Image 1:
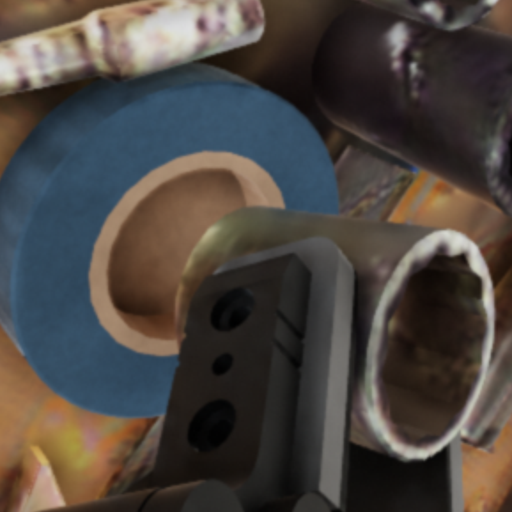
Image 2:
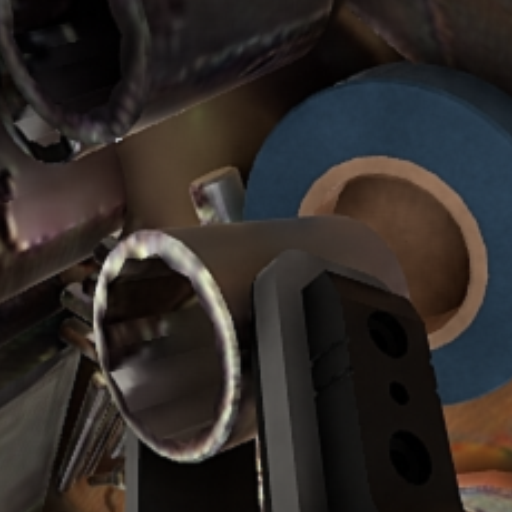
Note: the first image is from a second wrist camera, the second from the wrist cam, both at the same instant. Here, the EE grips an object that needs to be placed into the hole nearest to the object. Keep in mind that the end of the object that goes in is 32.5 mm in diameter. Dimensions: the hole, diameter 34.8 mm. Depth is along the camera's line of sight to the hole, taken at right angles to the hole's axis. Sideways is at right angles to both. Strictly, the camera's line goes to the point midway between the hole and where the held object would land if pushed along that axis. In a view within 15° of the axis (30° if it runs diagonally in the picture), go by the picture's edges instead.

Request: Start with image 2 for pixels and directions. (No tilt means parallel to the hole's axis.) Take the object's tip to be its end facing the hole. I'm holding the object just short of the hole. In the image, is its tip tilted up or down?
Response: Down
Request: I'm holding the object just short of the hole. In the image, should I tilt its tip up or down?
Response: Up
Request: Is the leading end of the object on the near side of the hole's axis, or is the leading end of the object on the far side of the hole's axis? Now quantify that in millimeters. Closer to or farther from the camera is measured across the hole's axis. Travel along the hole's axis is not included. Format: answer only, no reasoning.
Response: 0.6 mm to the far side
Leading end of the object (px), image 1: (246, 297)
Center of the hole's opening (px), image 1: (195, 255)
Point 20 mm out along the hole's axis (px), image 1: (250, 299)
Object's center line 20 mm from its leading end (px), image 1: (334, 319)
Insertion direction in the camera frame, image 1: [-0.63, -0.28, 0.72]
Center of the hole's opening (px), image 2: (384, 261)
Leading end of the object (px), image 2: (335, 305)
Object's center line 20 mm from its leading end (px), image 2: (257, 325)
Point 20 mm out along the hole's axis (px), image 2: (335, 304)
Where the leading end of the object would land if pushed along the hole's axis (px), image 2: (382, 263)
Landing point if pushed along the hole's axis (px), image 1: (193, 254)
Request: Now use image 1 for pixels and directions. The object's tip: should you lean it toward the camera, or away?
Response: away
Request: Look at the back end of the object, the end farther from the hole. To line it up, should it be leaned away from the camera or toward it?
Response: Toward it
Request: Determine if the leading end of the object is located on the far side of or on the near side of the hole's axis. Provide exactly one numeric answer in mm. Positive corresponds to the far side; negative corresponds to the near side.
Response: -0.6
